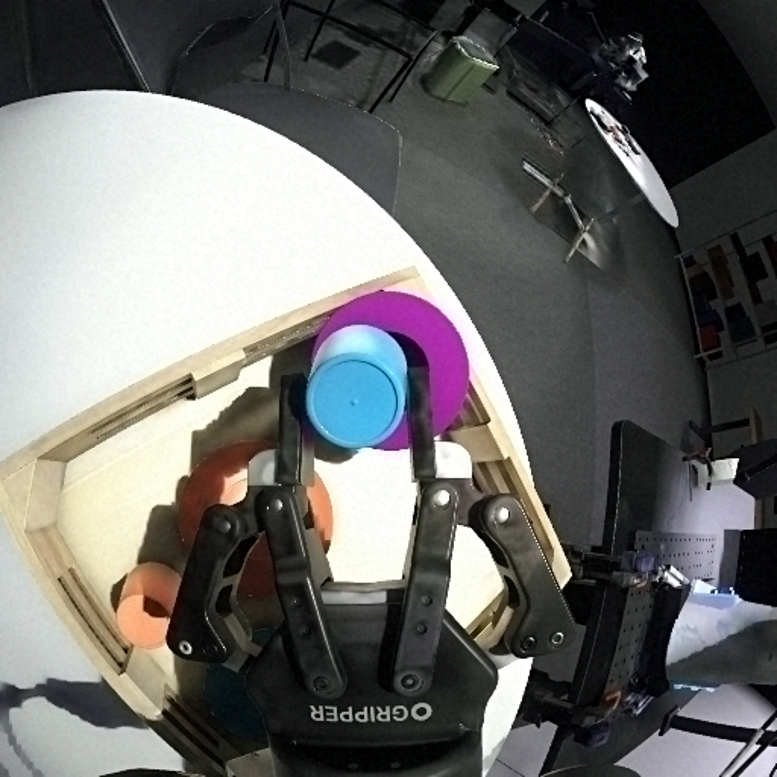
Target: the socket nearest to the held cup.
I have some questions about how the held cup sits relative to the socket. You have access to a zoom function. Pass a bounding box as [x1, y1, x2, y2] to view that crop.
[280, 250, 470, 440]
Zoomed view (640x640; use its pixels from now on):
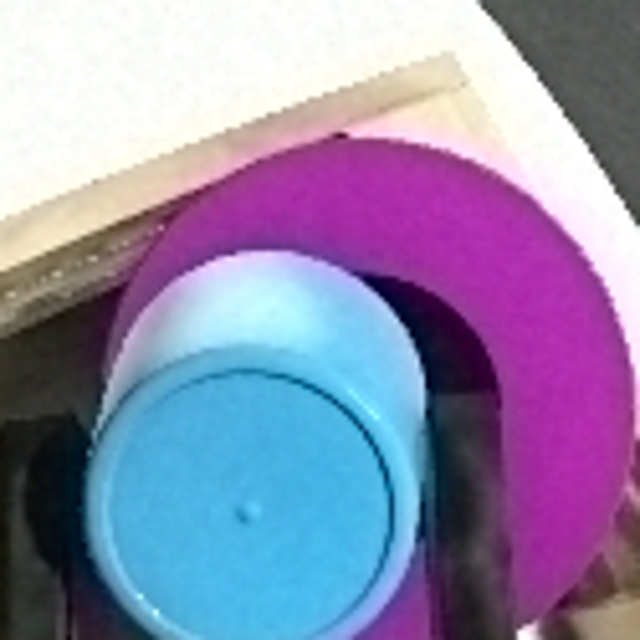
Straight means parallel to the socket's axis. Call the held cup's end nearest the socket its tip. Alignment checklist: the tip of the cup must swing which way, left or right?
right
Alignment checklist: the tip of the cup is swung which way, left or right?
left
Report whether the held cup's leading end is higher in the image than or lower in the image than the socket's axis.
Higher
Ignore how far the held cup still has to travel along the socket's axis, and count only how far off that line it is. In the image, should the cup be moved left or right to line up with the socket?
Right
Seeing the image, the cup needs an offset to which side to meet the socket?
The right
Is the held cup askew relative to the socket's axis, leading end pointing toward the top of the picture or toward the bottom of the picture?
Up
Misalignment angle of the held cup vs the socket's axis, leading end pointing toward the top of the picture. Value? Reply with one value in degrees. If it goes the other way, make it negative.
3.0
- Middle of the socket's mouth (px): (360,414)
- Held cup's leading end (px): (268,410)
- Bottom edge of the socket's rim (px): (360,551)
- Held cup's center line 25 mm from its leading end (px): (260,449)
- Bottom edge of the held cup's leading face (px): (270,562)
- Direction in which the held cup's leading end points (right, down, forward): [-0.04, -0.22, 0.98]
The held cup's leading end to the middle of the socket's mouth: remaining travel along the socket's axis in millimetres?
Hard to tell when looking along the axis: probably 16 to 36 mm. A side view would settle it.
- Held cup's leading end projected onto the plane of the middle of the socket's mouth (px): (310,383)
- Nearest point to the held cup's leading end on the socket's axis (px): (328,446)
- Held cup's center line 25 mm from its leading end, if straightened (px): (224,437)
